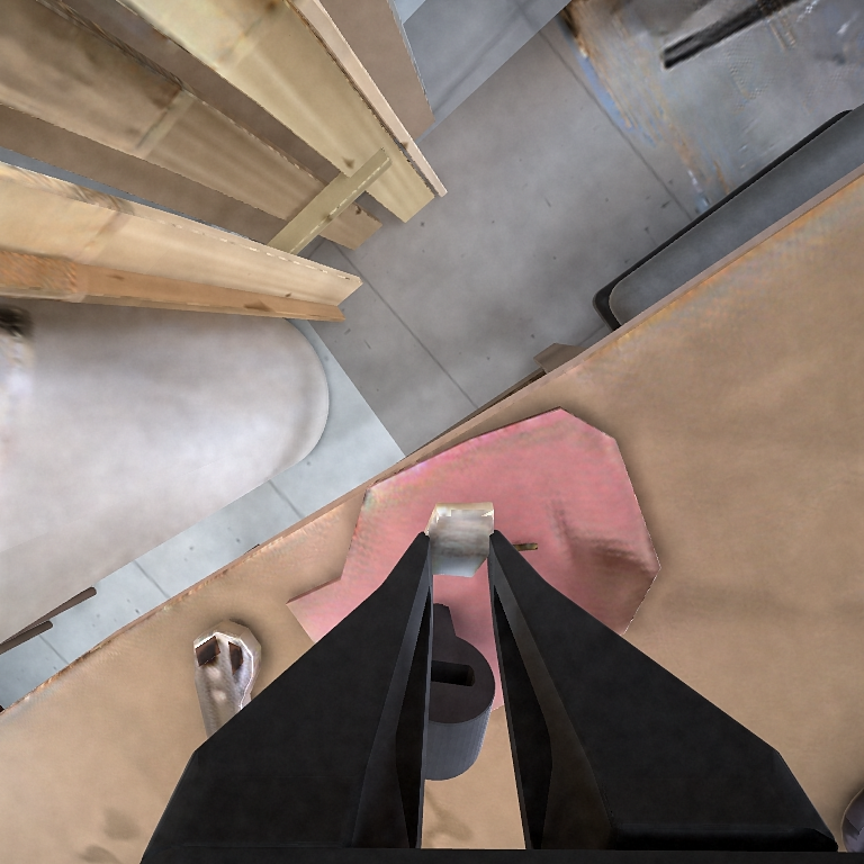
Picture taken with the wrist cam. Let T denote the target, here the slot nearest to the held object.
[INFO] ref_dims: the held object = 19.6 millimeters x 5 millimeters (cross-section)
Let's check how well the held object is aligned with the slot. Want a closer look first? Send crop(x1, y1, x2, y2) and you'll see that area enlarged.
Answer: crop(240, 450, 600, 810)
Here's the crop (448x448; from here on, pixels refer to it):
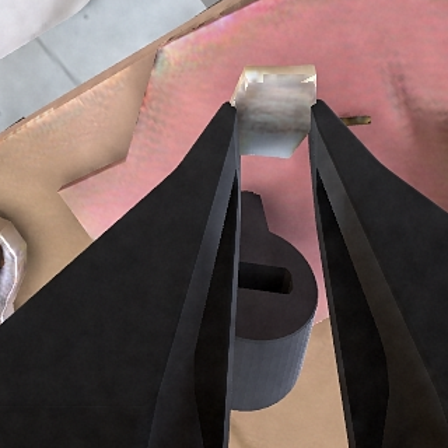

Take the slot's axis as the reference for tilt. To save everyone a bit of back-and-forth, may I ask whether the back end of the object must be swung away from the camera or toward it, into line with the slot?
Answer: Away

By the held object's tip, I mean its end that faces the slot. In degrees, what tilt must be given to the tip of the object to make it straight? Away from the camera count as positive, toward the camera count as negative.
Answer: -18°

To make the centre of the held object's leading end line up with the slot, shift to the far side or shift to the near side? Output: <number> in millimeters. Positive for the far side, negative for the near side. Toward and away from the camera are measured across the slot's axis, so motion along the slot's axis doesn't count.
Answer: 8.7

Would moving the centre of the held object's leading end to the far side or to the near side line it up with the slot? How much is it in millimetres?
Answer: Far side, 8.7 mm

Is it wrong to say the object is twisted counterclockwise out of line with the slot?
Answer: No

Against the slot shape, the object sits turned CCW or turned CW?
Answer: CCW

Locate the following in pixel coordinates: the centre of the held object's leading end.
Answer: (263, 150)

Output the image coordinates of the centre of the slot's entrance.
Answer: (250, 275)

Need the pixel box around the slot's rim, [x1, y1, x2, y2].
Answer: [207, 257, 294, 295]

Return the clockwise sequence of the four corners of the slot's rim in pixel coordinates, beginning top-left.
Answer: (209, 257), (291, 268), (294, 295), (207, 283)

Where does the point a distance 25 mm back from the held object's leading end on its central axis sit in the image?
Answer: (282, 73)

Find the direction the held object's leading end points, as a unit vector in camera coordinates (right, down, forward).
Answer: [-0.13, 0.83, 0.55]

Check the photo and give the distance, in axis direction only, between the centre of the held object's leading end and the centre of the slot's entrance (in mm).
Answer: 44.3 mm

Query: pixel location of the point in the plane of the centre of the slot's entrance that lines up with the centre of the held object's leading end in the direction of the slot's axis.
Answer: (234, 299)

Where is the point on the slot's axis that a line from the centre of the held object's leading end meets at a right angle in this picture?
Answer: (279, 134)

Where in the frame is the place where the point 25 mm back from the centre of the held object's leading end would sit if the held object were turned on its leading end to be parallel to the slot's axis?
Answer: (282, 53)
